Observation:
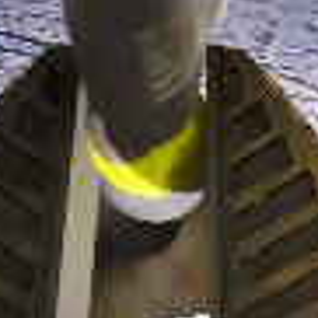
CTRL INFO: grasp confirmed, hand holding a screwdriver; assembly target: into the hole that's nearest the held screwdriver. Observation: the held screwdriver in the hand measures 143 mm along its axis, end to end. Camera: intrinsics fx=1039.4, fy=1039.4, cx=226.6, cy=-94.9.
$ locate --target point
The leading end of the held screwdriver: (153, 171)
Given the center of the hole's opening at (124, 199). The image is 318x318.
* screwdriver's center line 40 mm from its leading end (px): (138, 53)
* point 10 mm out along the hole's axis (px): (126, 180)
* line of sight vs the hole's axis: 14°
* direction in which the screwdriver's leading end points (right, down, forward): [-0.02, 0.52, 0.86]
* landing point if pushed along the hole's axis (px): (151, 183)
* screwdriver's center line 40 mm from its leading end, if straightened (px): (174, 63)
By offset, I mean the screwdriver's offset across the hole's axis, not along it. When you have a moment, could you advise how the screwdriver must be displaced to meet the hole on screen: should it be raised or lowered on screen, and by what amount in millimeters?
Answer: Lowered, 2 mm
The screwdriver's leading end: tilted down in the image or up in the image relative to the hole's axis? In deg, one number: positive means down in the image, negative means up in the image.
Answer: 1
